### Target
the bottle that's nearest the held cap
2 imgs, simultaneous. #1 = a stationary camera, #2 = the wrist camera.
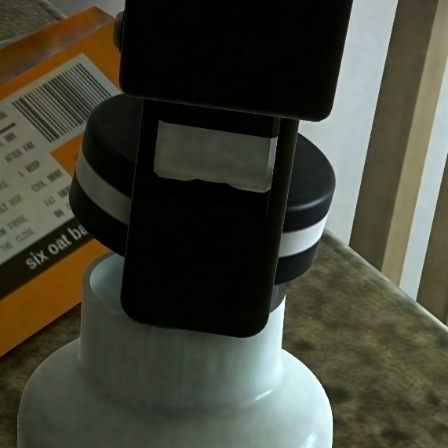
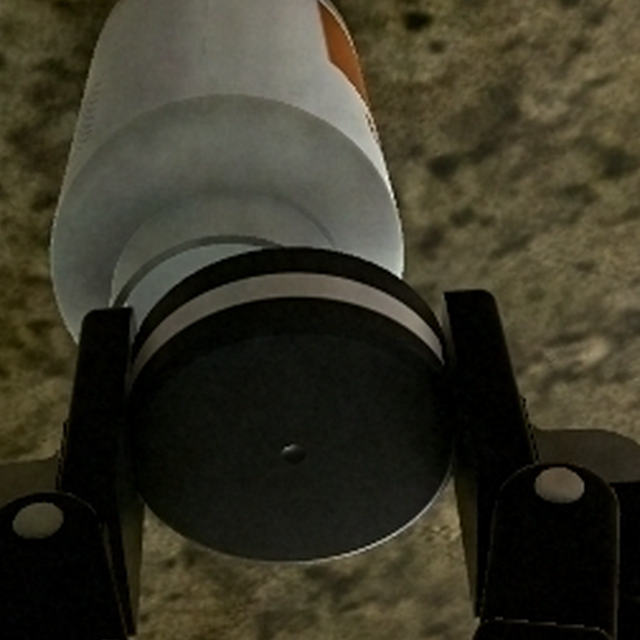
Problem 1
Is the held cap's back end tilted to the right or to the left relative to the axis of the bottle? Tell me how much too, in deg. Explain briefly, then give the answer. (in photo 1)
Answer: Leading end at x=192, y=225
10 mm back along its center line: x=208, y=169
If it were straight, that would be at x=196, y=166
The difference has a component of 12.1 px to the right
At about 6.46 px/mm, that's 12.1 / 6.46 = 1.9 mm
Its back end leans asin(1.9 / 10) = 11° that way, so its leading end points to the left
Answer: right, 11 degrees
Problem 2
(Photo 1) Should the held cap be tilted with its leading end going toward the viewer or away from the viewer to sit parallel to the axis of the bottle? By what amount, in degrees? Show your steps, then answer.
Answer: If it were straight, the held cap would be seen about 66° from end-on
It's seen about 65° from end-on
Its back end leans 66 - 65 = 1° toward the viewer, so its leading end points away from the viewer
Answer: toward, 1 degree
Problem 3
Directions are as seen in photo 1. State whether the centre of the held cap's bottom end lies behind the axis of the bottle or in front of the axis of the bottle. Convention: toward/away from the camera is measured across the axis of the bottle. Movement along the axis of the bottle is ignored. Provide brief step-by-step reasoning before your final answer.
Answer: Photo 1: leading end at x=192, y=225, bottle at x=184, y=283
Photo 2: leading end at x=289, y=371, bottle at x=228, y=345
Let g be the gap along the axis, d the offset away from photo 1's camera, and s the offset to the right in photo 1
s ≈ 0.8 mm
In photo 1 it looks 9.2 mm out along the axis: 0.9 g + 0.44 d = 9.2
In photo 2 it looks 7.4 mm across the axis (right is positive): 1.0 d + 0.1 s = 7.4
Solving: g = 6.6 mm, d = 7.3 mm
Answer: behind
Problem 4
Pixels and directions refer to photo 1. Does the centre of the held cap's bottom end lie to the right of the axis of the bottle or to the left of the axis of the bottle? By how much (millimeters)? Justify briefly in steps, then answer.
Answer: Leading end at x=192, y=225, bottle at x=184, y=283
Gap along the axis ≈ 6.6 mm
Pushed straight on, it lands at x=190, y=263
Its miss has a component of 4.9 px to the right
Scale that way ≈ 6.38 px/mm
Offset = 4.9 / 6.38 = 0.8 mm
Answer: right, 0.8 mm
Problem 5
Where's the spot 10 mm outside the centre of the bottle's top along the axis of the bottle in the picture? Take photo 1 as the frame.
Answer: x=187, y=225
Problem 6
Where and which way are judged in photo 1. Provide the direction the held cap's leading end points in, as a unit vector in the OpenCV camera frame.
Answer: [-0.28, 0.86, 0.43]
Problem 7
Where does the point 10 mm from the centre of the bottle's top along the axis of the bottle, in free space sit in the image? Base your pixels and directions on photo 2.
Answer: x=229, y=386
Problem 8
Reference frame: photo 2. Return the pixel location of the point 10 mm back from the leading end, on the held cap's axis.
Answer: x=292, y=428
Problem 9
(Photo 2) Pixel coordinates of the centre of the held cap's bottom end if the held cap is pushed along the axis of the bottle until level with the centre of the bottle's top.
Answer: x=286, y=345
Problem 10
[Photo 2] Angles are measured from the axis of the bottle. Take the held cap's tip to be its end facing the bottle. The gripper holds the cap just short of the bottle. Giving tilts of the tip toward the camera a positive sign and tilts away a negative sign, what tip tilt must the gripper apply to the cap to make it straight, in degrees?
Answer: -11°
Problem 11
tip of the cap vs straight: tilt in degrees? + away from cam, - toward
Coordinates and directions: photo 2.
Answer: -11°
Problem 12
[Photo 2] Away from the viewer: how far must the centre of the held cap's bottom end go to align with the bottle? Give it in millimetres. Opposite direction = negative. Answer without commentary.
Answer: -0.3
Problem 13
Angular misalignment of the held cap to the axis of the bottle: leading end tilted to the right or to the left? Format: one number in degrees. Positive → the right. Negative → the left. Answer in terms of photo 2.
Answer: 1
